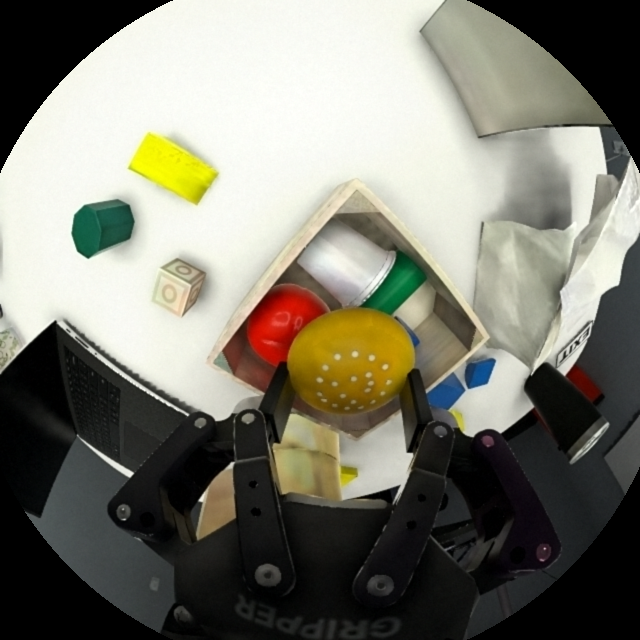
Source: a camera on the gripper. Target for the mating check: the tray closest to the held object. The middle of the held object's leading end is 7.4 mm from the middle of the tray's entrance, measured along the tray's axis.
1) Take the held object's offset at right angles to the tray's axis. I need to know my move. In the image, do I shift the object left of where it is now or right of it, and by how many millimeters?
Right of it, 5.4 mm
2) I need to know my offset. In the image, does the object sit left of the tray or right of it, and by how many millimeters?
Left of it, 5.4 mm
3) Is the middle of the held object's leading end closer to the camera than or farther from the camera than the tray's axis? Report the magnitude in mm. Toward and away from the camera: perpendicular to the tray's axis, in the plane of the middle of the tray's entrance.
3.4 mm closer
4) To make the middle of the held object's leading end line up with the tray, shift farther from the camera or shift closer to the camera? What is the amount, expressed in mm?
3.4 mm farther
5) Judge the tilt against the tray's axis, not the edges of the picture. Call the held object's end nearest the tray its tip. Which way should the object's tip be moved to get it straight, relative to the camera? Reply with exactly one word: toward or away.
away
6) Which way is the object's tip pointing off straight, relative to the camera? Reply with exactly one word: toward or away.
toward
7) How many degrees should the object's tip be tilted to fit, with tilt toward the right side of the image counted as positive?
-2°
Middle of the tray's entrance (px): (359, 353)
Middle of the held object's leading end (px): (350, 359)
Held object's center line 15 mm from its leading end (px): (354, 380)
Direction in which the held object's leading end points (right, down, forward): [-0.03, -0.54, 0.84]
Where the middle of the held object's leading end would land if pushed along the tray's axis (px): (348, 351)
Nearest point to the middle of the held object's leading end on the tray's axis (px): (361, 361)
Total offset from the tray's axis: 6.4 mm
